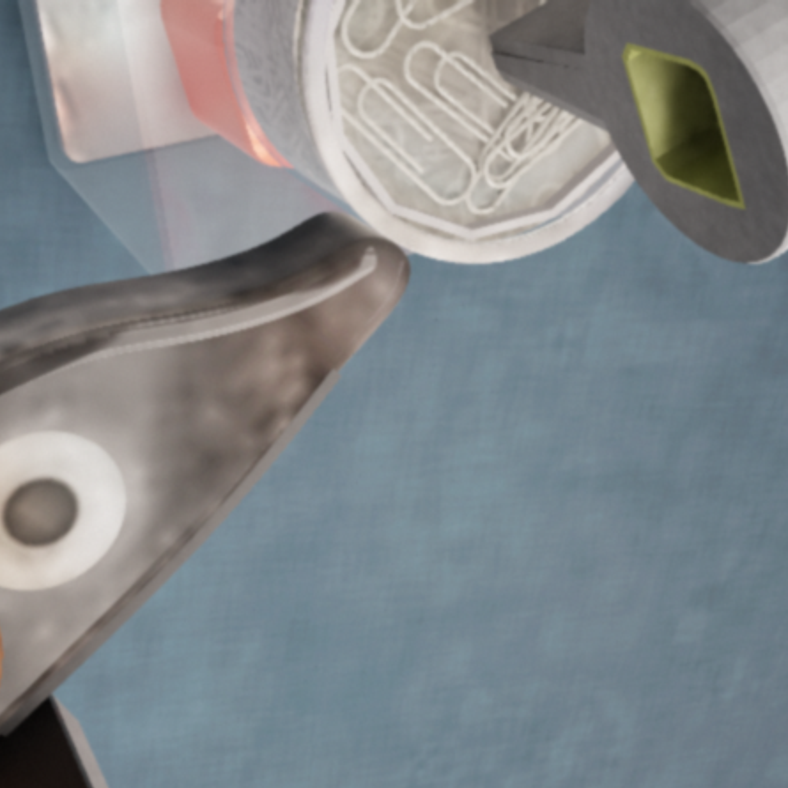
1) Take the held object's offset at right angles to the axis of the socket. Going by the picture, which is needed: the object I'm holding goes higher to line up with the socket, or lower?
lower
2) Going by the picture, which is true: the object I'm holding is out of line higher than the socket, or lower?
higher
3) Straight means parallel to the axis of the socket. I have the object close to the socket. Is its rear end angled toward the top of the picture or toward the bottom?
Bottom
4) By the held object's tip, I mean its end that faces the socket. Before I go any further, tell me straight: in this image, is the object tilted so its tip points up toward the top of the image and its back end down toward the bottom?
Yes
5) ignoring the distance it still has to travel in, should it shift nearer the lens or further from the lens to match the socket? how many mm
further from the lens, 7.9 mm
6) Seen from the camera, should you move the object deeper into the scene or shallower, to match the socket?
Deeper
